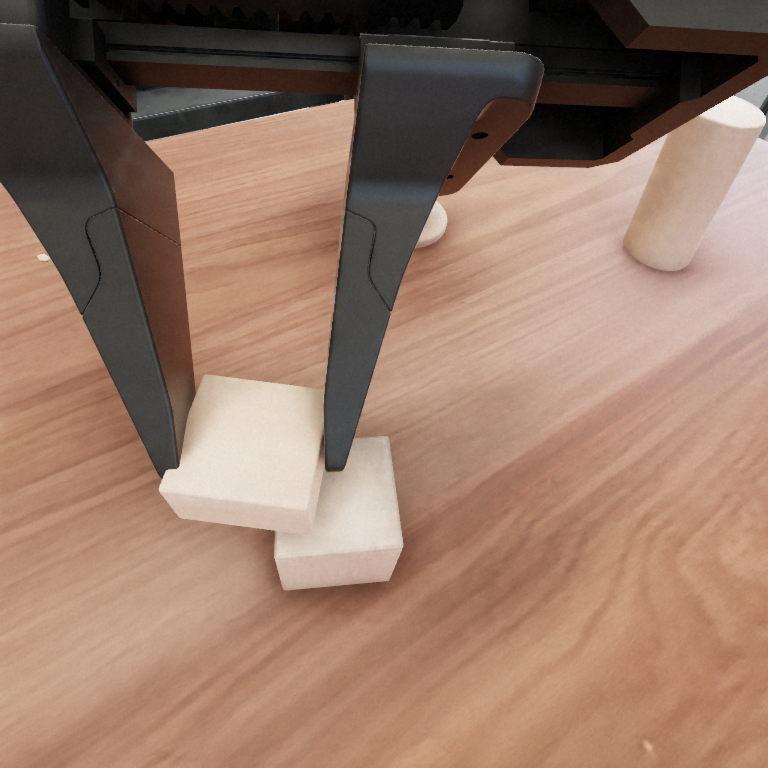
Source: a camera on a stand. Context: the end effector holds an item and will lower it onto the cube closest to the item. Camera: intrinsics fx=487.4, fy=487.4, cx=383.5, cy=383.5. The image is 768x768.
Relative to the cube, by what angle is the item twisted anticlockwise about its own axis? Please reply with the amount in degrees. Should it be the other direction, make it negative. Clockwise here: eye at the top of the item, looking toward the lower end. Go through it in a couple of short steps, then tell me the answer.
Across its lower end, its midline runs from (199, 459) to (322, 476)
Matched to the cube, that would run from (196, 471) to (323, 464)
So it's rolled about 12° clockwise
=> -12

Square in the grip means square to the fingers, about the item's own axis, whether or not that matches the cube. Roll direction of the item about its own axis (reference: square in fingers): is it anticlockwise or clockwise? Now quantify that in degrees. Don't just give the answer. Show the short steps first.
Across its lower end, its midline runs from (199, 459) to (322, 476)
Square in the fingers, that would run from (196, 471) to (323, 465)
So it's rolled about 11° clockwise
=> 11° clockwise

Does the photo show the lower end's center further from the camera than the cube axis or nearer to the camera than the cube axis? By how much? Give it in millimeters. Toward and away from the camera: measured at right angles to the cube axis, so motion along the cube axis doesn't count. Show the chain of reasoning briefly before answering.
Lower end at (261, 467), cube at (336, 491)
Gap along the axis ≈ 3.8 mm
Pushed straight on, it lands at (262, 475)
Its miss has a component of 28.0 px further from the camera
Scale that way ≈ 3.86 px/mm
Offset = 28.0 / 3.86 = 7.3 mm
=> 7.3 mm further

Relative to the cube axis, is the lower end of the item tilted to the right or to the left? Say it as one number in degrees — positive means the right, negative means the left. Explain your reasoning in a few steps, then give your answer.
Lower end at (261, 467)
10 mm back along its center line: (255, 447)
If it were straight, that would be at (255, 447)
The difference has a component of 0.2 px to the left
At about 4.8 px/mm, that's 0.2 / 4.8 = 0.0 mm
Its top leans asin(0.0 / 10) = 0° that way
=> 0

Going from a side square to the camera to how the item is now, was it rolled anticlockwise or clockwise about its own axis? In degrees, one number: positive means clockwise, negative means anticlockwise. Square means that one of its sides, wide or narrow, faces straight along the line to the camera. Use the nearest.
+28
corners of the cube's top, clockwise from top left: (276, 440), (389, 434), (404, 547), (273, 558)
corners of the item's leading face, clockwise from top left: (217, 408), (332, 423), (311, 536), (177, 519)
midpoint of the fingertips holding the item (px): (266, 468)
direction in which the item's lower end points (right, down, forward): [-0.08, 0.58, 0.81]
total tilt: 1°
